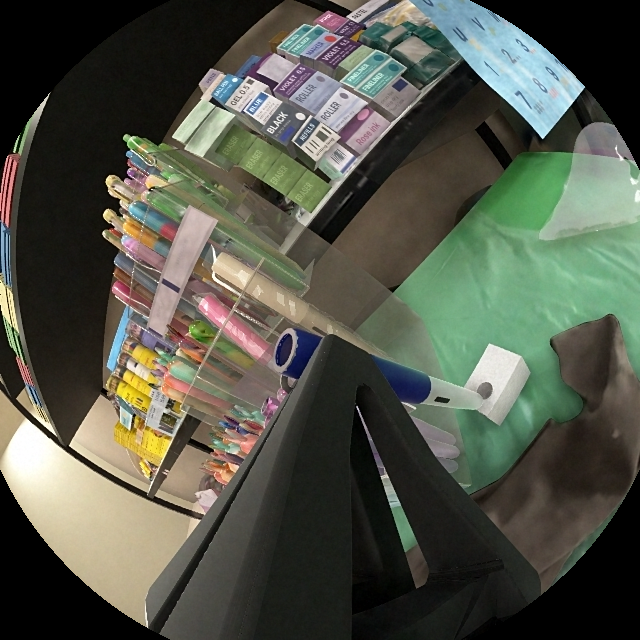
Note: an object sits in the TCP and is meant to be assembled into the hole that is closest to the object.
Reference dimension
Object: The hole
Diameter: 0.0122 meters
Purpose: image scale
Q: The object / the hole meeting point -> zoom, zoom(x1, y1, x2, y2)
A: zoom(430, 340, 530, 440)
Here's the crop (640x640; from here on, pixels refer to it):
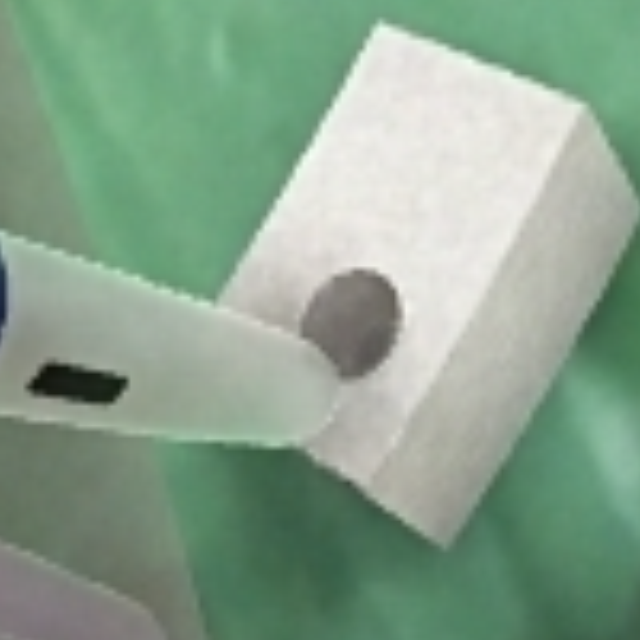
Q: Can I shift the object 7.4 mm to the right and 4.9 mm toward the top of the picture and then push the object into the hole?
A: Not yet. Tilt the object's top 14 degrees toward the top of the picture, pivoting on its bottom. Then make that move, and push it straight in.
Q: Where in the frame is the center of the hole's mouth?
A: (349, 325)
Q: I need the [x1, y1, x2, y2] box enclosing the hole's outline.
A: [298, 269, 402, 381]
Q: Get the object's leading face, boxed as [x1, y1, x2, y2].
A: [262, 350, 343, 439]
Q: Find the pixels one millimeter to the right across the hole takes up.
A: 9.5
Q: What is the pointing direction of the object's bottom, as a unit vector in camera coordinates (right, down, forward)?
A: [0.79, 0.33, 0.51]
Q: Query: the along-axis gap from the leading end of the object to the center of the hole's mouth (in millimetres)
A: 2.9
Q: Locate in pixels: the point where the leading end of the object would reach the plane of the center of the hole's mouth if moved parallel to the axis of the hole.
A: (312, 402)
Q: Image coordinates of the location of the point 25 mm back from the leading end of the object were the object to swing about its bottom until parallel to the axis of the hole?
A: (202, 319)
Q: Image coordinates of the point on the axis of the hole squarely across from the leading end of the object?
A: (340, 316)
